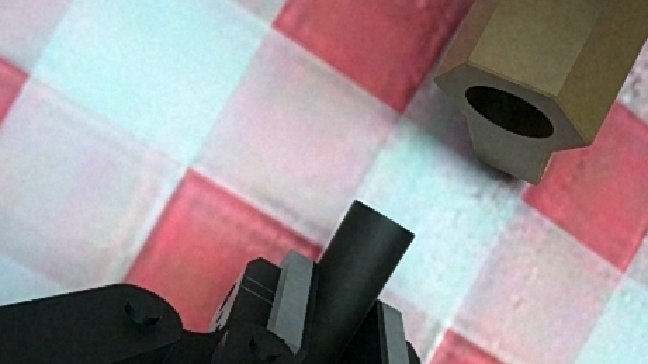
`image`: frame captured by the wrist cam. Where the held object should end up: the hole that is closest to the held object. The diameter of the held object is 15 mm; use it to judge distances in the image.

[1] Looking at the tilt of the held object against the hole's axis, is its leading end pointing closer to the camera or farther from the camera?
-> closer
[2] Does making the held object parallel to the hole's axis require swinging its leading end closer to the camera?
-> no
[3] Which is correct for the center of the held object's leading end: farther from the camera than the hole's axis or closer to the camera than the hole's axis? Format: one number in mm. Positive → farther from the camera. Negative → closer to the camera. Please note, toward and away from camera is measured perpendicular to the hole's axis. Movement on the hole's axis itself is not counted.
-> -1
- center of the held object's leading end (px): [385, 217]
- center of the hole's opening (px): [508, 113]
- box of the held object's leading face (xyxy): [354, 198, 415, 235]
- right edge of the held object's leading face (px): [416, 235]
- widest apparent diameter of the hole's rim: 97 px
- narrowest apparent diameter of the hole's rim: 35 px
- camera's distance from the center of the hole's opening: 14.8 cm
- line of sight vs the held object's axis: 88°
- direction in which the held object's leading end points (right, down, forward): [0.51, -0.86, -0.07]
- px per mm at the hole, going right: 4.7
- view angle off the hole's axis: 70°
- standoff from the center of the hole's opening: 32 mm
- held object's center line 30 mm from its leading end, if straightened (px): [317, 343]
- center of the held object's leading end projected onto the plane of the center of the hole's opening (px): [456, 84]
